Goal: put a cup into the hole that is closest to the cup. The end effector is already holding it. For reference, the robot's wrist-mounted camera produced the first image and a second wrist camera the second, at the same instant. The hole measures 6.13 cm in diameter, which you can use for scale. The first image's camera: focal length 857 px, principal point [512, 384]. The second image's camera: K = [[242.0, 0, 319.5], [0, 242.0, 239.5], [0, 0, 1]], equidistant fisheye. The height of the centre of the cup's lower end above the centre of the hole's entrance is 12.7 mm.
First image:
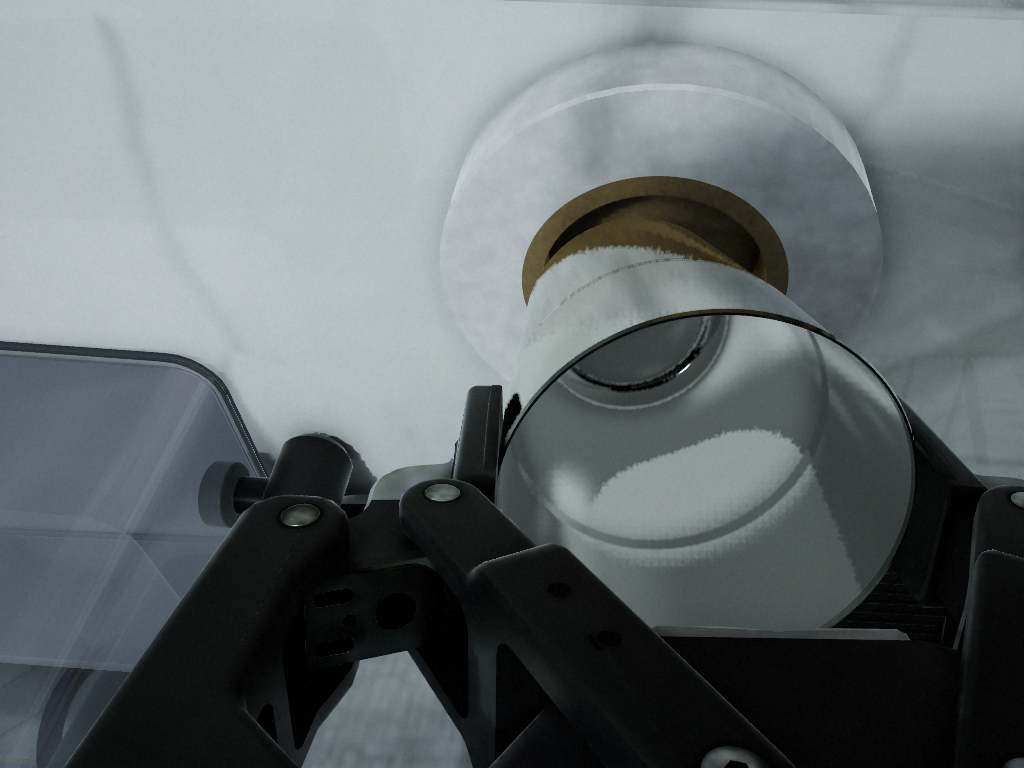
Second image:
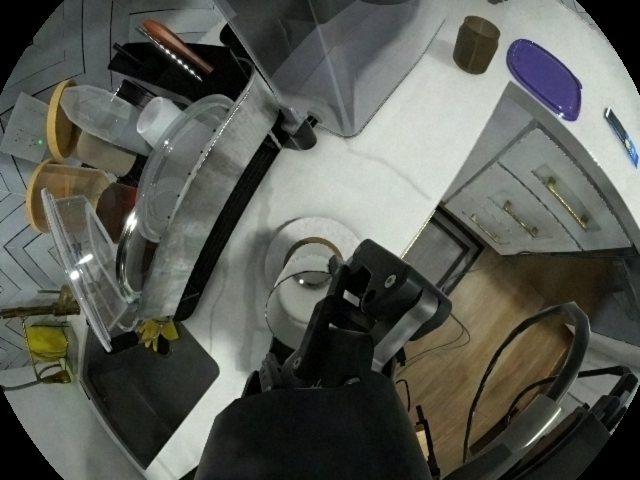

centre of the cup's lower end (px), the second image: [314, 266]
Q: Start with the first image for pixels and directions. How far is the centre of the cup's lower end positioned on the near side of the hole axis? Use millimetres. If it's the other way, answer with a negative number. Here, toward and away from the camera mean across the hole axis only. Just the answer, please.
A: 1.6
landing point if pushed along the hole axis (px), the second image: [317, 265]
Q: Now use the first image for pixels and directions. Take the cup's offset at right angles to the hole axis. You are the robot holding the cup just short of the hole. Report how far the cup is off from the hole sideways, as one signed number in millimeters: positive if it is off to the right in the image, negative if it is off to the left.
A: -6.0 mm
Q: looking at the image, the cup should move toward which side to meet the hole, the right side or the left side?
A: the right side
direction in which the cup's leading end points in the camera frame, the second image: [-0.03, -0.26, 0.96]
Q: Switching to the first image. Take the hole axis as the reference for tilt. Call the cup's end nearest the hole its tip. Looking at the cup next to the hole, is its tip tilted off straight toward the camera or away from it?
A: Its tip is tilted off away from the camera.
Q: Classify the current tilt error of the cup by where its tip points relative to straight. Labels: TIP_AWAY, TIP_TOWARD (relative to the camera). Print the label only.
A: TIP_AWAY
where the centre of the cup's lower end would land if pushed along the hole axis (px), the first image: [629, 283]
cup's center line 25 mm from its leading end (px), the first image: [641, 346]
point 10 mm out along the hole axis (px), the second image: [310, 269]
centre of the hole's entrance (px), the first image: [651, 288]
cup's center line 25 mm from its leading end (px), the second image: [314, 275]
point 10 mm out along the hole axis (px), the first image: [650, 312]
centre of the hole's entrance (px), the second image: [312, 269]
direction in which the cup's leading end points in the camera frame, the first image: [0.00, -0.39, 0.92]
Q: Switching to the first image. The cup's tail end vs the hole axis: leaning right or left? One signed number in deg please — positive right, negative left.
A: 8
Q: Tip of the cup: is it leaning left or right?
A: Left.
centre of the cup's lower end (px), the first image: [628, 313]
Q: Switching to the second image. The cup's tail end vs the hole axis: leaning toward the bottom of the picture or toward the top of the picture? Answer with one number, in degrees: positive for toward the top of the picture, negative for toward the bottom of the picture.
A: -20
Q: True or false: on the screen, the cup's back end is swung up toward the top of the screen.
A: False
